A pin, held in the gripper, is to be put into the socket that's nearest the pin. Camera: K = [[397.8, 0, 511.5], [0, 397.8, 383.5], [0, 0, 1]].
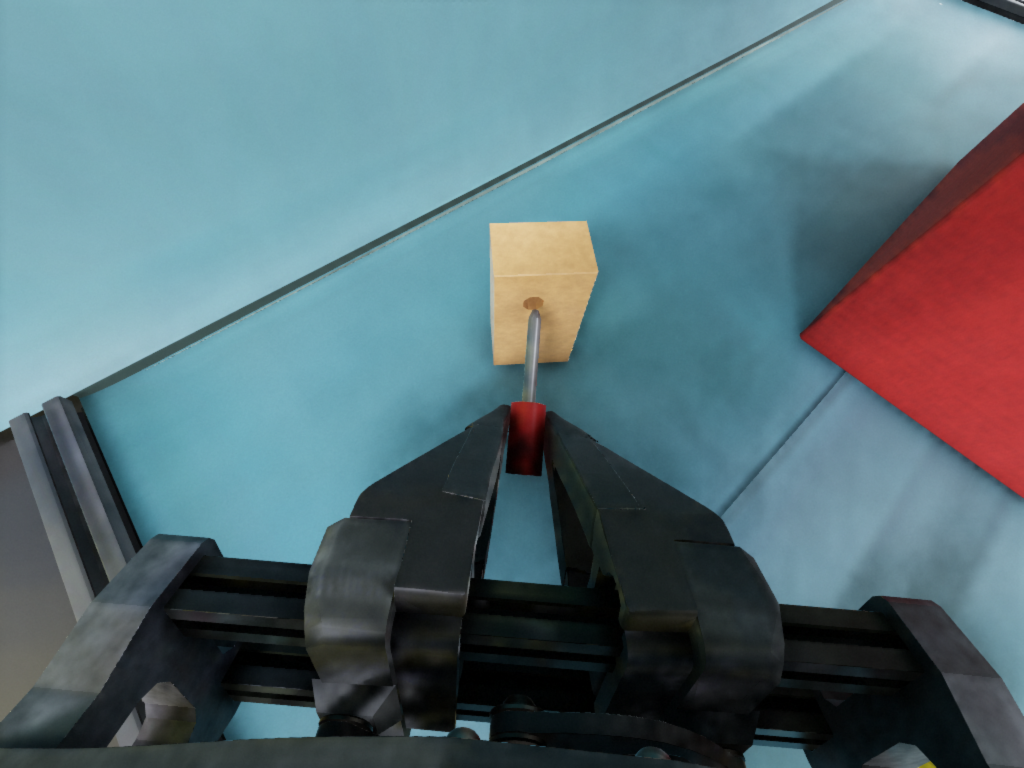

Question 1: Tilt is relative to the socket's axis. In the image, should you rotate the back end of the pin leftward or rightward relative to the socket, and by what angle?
Rightward, 11°
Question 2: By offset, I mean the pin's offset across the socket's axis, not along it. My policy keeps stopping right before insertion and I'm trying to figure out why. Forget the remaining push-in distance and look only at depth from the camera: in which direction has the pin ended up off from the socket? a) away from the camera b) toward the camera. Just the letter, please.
b
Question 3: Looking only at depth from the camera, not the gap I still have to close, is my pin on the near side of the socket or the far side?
It's on the near side.
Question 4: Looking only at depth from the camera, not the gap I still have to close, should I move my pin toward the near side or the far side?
Toward the far side.
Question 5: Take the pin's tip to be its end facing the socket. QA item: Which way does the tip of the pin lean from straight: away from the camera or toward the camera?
The tip leans 13° toward the camera.
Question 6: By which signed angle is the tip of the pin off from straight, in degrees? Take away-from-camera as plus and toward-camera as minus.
-13°
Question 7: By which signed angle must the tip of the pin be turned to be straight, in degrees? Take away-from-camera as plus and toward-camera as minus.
+13°
